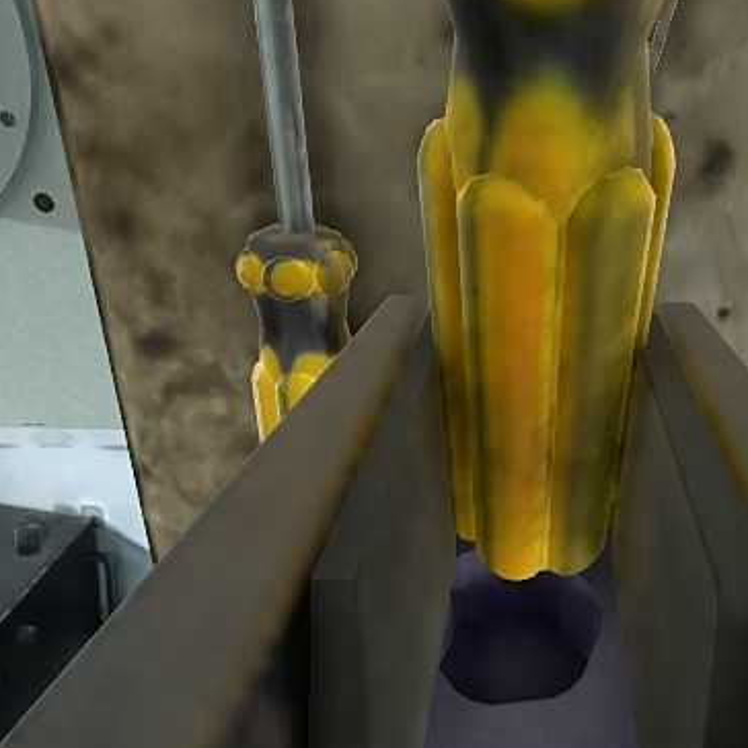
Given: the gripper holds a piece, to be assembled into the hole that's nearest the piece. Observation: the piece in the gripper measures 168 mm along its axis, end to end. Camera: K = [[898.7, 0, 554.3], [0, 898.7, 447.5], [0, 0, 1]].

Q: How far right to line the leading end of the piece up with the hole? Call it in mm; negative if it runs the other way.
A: -2.5
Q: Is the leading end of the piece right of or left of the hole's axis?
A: right
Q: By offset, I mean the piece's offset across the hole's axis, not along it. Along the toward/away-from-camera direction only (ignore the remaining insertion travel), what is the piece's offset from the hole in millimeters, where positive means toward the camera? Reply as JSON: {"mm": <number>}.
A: {"mm": -10.4}
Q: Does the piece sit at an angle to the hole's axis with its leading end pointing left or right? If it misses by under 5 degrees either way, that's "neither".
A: neither
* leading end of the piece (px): (534, 524)
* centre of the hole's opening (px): (511, 619)
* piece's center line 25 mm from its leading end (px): (539, 367)
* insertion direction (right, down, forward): [-0.03, 0.64, 0.77]
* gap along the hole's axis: 2.8 mm
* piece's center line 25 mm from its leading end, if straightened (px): (537, 367)
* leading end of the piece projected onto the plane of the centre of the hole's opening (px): (534, 538)
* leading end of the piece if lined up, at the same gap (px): (511, 606)
